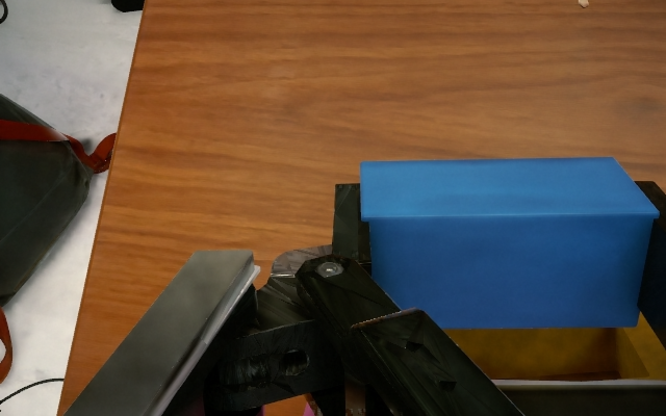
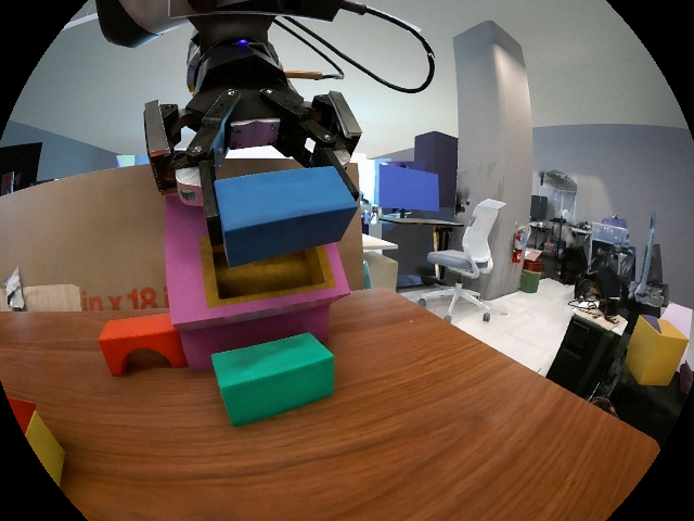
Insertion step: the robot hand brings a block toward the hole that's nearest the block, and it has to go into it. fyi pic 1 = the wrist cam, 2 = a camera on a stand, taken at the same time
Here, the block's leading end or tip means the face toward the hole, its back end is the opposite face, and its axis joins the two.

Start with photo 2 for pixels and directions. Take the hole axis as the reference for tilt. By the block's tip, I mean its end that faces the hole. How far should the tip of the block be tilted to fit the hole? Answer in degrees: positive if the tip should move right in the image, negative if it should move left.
-11°
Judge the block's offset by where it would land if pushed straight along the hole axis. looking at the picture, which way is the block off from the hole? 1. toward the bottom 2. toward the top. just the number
2
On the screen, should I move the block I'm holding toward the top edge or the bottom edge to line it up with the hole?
bottom
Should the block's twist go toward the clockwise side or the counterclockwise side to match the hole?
clockwise
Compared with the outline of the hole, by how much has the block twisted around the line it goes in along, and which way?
Anticlockwise, 5°.
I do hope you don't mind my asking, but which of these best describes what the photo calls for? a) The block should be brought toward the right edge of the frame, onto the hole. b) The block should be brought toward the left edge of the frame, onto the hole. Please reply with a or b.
a
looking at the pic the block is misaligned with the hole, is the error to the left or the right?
to the left
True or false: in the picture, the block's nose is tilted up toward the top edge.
False
